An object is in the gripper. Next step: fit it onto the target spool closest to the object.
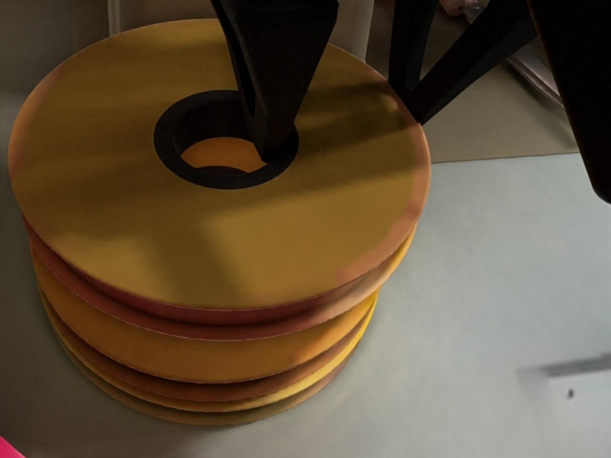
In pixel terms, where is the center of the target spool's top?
[217, 213]
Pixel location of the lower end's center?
[226, 172]
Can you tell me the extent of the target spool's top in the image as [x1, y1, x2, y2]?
[28, 88, 390, 380]
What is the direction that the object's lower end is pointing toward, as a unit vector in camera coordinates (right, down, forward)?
[-0.10, 0.63, 0.77]
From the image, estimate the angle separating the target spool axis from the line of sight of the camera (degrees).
35°
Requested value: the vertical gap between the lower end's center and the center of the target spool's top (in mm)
23 mm
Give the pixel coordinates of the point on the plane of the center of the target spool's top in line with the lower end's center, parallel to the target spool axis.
[224, 215]
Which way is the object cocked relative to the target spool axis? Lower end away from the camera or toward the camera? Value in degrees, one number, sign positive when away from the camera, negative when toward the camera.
-5
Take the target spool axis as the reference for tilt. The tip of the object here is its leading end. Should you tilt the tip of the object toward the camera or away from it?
away
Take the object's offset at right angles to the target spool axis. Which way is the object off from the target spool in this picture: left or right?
right
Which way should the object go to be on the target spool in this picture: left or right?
left
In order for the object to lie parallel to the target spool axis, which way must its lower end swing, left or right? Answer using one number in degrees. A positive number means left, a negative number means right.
2
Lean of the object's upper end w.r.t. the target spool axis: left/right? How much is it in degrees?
Left, 2°
